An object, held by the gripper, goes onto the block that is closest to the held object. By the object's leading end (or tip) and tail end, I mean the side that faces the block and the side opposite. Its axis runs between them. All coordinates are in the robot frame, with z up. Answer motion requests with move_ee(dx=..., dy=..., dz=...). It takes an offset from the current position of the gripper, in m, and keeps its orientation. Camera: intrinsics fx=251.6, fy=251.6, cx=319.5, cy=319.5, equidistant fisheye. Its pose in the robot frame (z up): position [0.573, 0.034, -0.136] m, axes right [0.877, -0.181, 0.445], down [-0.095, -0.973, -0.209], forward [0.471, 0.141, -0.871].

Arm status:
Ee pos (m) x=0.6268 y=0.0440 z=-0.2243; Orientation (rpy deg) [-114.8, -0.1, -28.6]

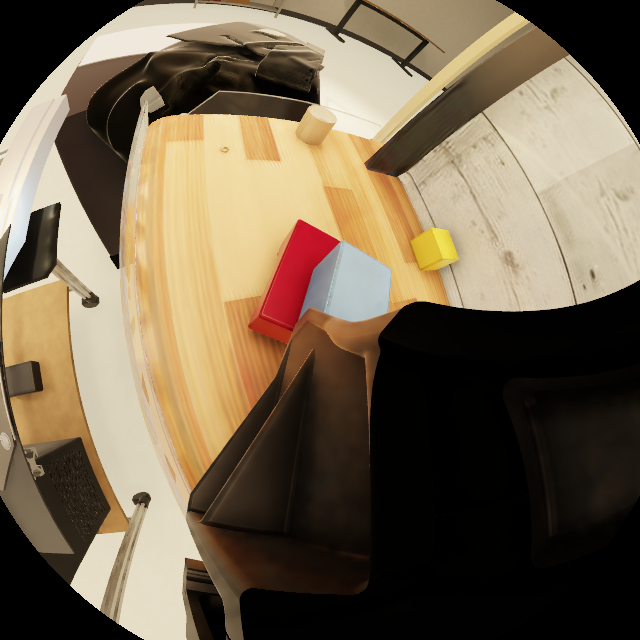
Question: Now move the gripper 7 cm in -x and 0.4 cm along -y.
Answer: move_ee(dx=-0.0700, dy=-0.0040, dz=0.0000)
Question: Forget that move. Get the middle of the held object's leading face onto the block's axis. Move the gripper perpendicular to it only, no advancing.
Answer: move_ee(dx=-0.0008, dy=0.0310, dz=0.0000)
